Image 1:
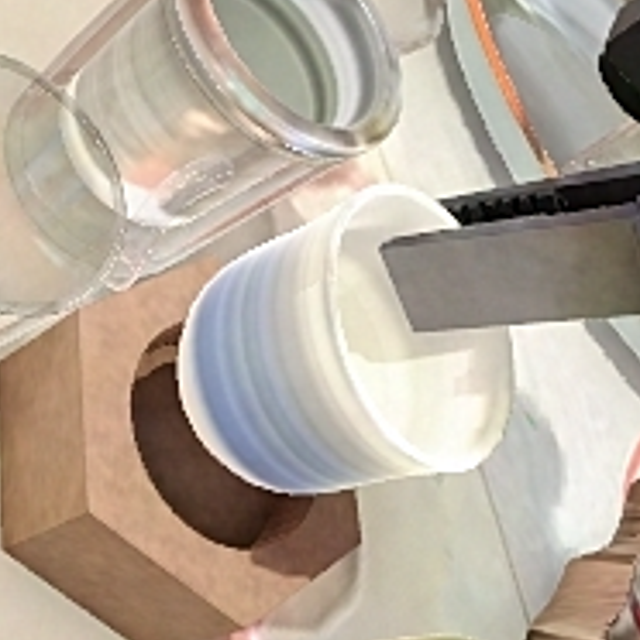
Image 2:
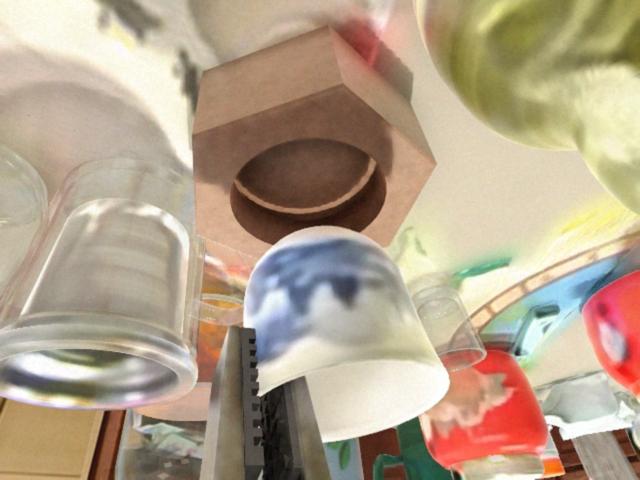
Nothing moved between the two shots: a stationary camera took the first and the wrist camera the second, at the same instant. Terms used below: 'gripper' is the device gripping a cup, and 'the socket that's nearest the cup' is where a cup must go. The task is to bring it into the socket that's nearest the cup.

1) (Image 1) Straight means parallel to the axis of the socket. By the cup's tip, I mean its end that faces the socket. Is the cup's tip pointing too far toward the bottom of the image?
No
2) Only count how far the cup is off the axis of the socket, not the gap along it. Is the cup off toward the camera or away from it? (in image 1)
toward
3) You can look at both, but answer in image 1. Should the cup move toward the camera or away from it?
away
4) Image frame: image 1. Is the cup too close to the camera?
Yes.
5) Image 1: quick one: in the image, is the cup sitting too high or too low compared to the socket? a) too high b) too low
a
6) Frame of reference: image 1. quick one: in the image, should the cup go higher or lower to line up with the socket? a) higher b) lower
b
